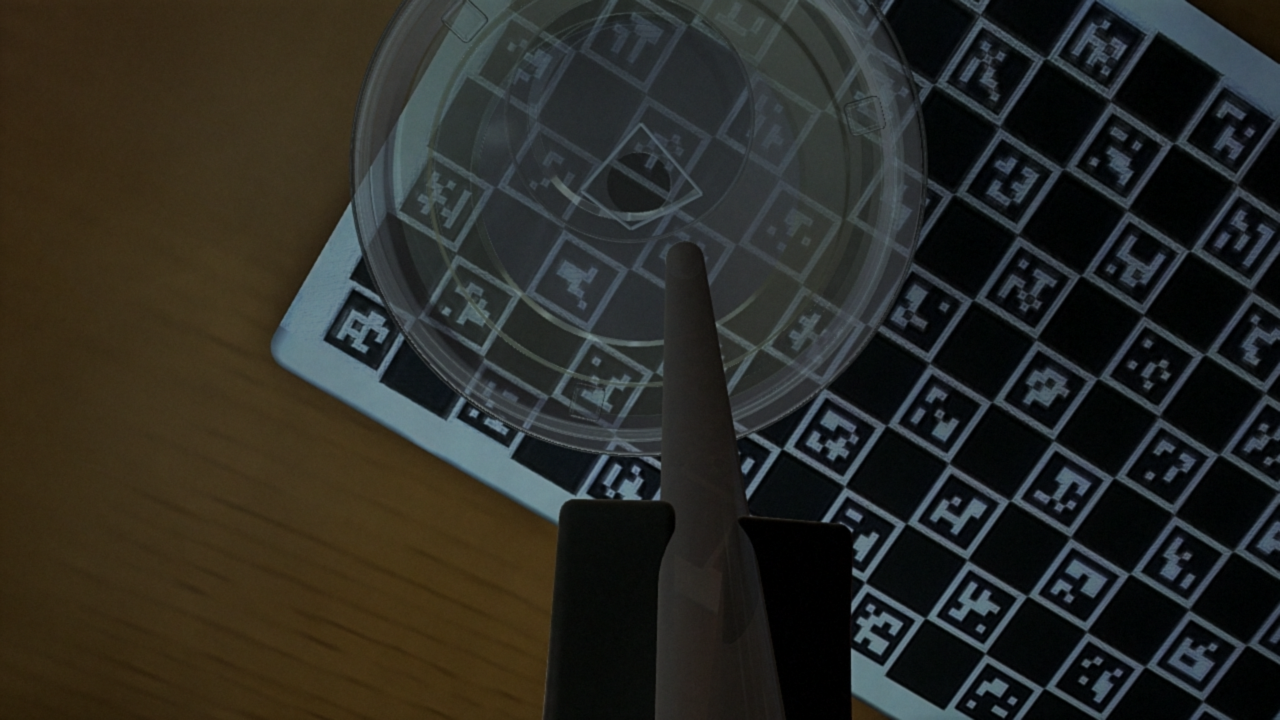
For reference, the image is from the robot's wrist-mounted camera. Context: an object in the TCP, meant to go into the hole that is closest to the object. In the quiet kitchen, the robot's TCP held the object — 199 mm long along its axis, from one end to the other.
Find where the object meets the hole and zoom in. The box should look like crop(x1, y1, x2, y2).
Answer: crop(490, 80, 780, 370)
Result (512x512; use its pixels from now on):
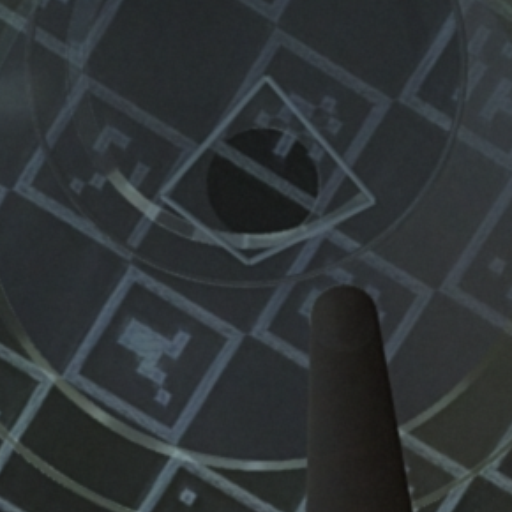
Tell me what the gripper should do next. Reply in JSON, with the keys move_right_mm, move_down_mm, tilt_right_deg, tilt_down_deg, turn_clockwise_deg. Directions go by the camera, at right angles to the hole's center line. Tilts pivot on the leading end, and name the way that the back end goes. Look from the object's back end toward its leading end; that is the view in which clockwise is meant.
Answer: {"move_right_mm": -6.2, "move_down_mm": -7.4, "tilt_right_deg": 1, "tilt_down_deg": 4, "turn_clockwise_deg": 0}
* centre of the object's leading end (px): [344, 318]
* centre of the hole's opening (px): [273, 174]
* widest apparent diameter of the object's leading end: 70 px
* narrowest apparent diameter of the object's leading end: 69 px
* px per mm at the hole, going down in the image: 10.1
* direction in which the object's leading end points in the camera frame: [0.02, -0.19, 0.98]
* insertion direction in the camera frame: [0.01, -0.26, 0.97]
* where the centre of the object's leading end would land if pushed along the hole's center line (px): [336, 248]
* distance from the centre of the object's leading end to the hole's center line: 9.7 mm
